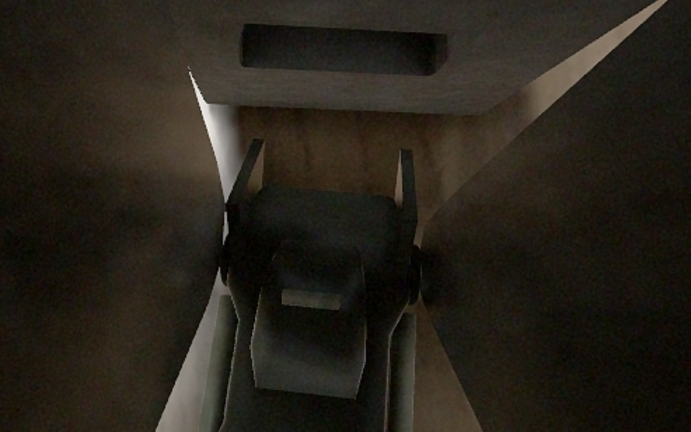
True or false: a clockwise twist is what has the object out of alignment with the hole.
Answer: False
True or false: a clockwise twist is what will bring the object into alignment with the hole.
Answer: True
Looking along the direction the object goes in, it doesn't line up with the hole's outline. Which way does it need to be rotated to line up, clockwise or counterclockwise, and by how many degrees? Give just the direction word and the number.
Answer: clockwise 9
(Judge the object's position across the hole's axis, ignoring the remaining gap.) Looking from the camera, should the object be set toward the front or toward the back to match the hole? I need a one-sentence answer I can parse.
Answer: It should be set toward the front.
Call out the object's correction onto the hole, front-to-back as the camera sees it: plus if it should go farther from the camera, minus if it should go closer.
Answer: -11.4 mm
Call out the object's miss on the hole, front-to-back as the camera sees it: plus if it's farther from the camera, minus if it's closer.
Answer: +11.4 mm
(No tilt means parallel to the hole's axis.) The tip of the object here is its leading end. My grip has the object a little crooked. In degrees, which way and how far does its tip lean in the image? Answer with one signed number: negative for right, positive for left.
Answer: -4°
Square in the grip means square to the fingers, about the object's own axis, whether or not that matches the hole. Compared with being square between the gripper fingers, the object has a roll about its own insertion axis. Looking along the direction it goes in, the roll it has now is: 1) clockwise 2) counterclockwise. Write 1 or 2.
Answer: 2
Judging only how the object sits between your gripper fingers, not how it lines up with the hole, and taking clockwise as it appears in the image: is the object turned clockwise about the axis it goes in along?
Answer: No
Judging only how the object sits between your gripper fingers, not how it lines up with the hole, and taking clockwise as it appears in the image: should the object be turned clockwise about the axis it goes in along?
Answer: Yes
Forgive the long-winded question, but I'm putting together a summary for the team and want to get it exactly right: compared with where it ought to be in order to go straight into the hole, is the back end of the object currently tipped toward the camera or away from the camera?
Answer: Toward
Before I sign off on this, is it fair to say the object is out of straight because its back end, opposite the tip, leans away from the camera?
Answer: No
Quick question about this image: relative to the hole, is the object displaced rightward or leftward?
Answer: It's displaced leftward.
